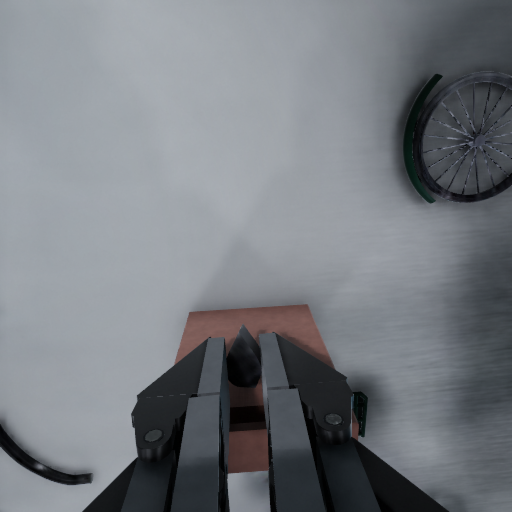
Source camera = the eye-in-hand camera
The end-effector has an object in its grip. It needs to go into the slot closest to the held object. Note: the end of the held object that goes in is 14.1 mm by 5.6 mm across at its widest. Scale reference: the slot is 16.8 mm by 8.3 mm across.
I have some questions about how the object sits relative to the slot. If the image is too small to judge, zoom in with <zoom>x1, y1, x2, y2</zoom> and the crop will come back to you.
<zoom>170, 300, 340, 470</zoom>
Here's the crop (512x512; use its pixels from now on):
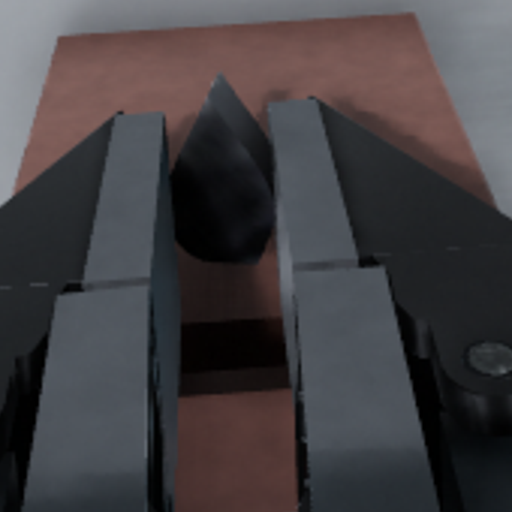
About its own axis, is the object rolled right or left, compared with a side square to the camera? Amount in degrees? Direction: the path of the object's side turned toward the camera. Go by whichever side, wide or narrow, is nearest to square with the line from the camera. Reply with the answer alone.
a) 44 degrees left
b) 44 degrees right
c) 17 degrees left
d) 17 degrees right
c
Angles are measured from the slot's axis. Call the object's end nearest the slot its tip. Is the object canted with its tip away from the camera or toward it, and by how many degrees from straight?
Tip away from the camera, 5°
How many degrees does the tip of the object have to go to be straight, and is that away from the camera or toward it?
5°, toward the camera
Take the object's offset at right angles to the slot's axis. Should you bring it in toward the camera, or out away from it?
In toward the camera
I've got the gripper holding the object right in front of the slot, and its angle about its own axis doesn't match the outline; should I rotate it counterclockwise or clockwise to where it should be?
Rotate it 16° counterclockwise.
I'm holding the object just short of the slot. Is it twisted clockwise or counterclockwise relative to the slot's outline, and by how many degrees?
Clockwise, 16 degrees.
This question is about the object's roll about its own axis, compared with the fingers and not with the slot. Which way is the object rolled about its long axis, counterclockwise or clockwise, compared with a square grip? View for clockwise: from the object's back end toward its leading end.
clockwise
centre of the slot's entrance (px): [231, 344]
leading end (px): [227, 249]
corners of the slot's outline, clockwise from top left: [163, 325], [298, 315], [303, 364], [161, 375]
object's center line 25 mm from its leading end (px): [219, 84]
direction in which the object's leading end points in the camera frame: [0.02, 0.92, 0.39]
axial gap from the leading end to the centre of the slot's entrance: 6.6 mm
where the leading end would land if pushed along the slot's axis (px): [230, 292]
